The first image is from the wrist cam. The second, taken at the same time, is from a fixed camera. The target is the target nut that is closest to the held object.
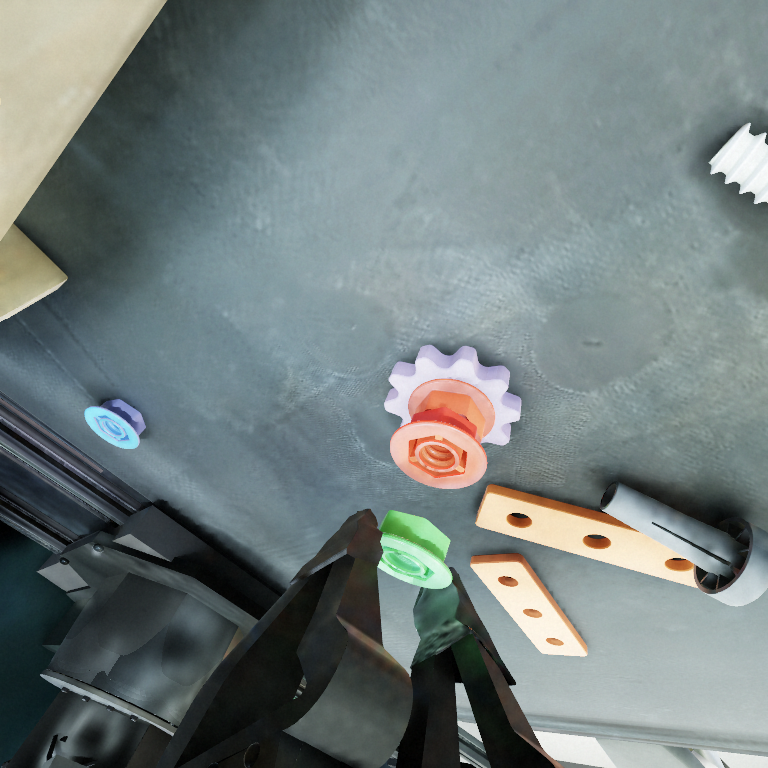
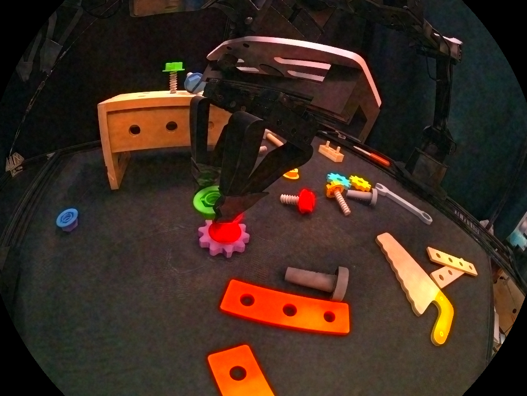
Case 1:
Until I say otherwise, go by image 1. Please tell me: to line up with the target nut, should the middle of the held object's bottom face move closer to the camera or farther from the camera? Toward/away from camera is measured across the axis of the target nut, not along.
Closer
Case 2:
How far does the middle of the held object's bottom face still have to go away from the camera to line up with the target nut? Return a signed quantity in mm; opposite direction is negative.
-21.8
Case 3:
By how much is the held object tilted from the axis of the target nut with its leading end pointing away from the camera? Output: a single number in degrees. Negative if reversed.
-7
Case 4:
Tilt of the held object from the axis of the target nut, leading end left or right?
Right
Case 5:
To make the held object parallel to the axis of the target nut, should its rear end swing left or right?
Right
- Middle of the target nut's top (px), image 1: [436, 458]
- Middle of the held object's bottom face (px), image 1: [415, 530]
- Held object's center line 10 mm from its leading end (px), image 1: [405, 556]
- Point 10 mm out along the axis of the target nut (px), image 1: [430, 481]
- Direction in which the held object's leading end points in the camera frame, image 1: [0.39, -0.69, 0.61]
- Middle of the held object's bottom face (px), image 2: [216, 209]
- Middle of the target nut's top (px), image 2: [225, 211]
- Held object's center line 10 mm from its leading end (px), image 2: [214, 200]
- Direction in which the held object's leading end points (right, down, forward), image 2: [-0.05, 0.78, 0.63]
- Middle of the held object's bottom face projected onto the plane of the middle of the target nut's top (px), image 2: [215, 224]
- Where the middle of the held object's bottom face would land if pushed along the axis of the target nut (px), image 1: [425, 492]
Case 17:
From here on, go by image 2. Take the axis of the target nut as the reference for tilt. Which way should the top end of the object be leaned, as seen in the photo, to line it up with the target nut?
Right
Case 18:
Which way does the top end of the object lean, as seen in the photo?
Left
